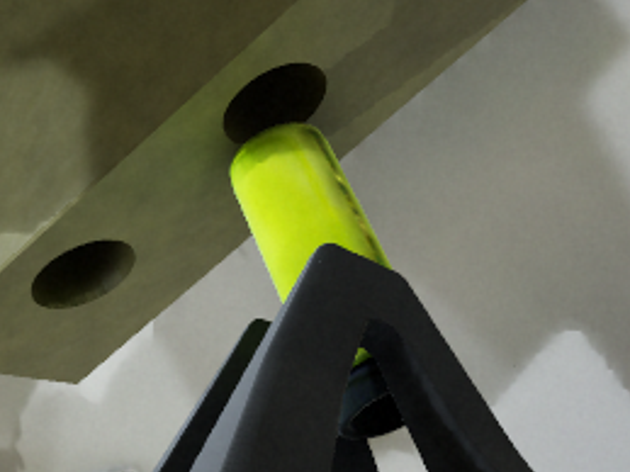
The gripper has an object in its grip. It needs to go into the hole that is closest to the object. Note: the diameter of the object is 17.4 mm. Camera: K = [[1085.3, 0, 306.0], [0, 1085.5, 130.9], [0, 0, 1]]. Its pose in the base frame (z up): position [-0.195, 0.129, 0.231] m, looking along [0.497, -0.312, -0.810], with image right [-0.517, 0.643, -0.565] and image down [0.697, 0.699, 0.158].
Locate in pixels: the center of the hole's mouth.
[275, 105]

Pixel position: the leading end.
[275, 153]

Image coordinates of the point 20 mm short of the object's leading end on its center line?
[320, 250]

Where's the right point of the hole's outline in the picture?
[325, 74]

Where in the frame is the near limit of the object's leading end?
[259, 128]

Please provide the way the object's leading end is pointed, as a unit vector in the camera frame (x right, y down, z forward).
[-0.37, -0.74, 0.56]

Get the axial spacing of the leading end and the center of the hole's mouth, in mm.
2.2 mm

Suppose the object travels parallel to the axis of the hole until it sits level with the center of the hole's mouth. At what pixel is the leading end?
[269, 144]

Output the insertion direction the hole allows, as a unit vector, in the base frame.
[0.00, -0.96, -0.28]

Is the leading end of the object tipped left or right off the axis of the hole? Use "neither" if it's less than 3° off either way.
right

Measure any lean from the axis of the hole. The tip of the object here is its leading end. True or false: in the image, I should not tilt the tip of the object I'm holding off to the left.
False

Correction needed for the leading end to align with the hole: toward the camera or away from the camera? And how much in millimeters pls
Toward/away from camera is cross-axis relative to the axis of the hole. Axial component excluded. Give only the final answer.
toward, 9.0 mm

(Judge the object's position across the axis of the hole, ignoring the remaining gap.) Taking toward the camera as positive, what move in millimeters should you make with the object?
9.0 mm

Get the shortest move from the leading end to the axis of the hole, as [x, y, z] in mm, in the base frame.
[-8.8, -1.3, 4.4]

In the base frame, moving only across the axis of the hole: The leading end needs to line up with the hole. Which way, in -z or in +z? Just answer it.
+z

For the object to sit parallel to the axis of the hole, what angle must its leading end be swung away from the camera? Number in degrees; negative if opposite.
-2.3
